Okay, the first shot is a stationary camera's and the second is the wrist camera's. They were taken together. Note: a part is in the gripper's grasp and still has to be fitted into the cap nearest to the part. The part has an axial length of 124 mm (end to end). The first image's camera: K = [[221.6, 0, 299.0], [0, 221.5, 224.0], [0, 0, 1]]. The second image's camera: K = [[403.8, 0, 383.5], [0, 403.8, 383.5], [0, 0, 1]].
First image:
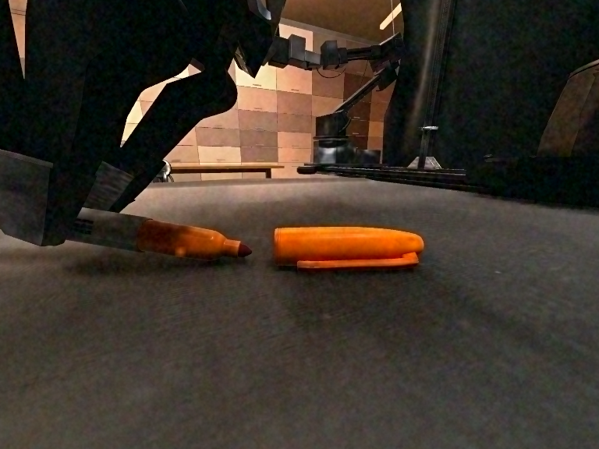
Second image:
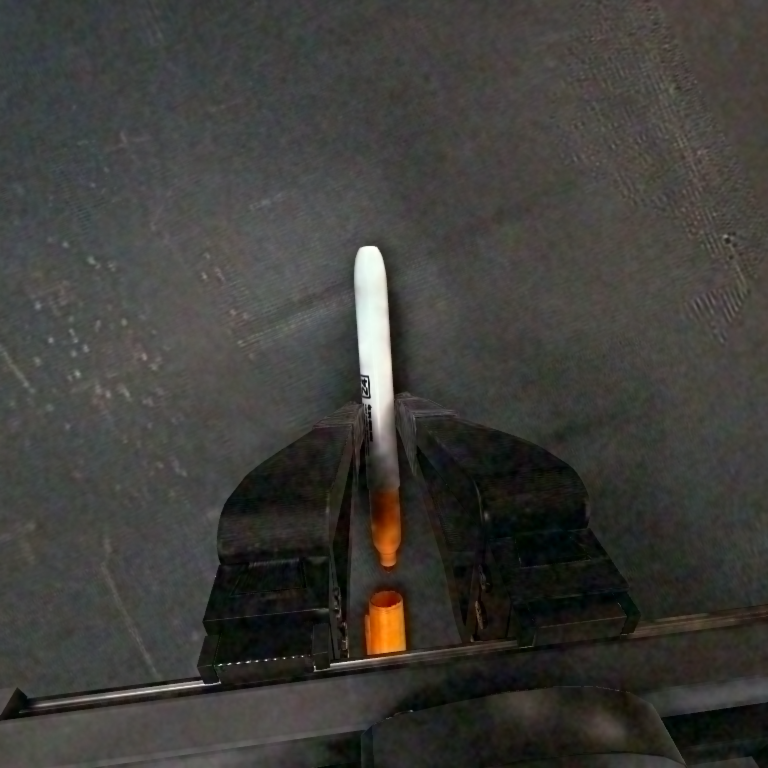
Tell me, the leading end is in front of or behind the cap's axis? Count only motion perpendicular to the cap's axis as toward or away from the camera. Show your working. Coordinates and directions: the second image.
The second image: leading end at (389, 572), cap at (385, 598)
The first image: leading end at (252, 252), cap at (275, 246)
Let g be the gap along the axis, d the offset away from the second image's camera, and s the offset to the right in the second image
s ≈ 1.9 mm
In the second image it looks 9.2 mm out along the axis: 0.88 g + 0.47 d = 9.2
In the first image it looks 1.9 mm across the axis (down is positive): 0.92 d - 0.4 s = 1.9
Solving: g = 8.9 mm, d = 2.9 mm
So: Behind
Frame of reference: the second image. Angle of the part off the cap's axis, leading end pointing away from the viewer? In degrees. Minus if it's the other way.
11
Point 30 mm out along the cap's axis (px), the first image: (190, 247)
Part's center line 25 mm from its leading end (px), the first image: (181, 240)
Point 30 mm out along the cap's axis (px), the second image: (380, 521)
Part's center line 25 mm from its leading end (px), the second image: (385, 514)
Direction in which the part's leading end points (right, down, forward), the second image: [0.06, 0.98, 0.19]
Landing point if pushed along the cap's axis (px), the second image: (390, 594)
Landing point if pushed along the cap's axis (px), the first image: (276, 251)
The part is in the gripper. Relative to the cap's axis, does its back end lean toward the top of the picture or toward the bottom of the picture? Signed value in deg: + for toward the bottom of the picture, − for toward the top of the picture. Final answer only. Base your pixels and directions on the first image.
-10
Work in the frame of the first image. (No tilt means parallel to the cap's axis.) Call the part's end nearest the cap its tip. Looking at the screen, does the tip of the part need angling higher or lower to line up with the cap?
Higher
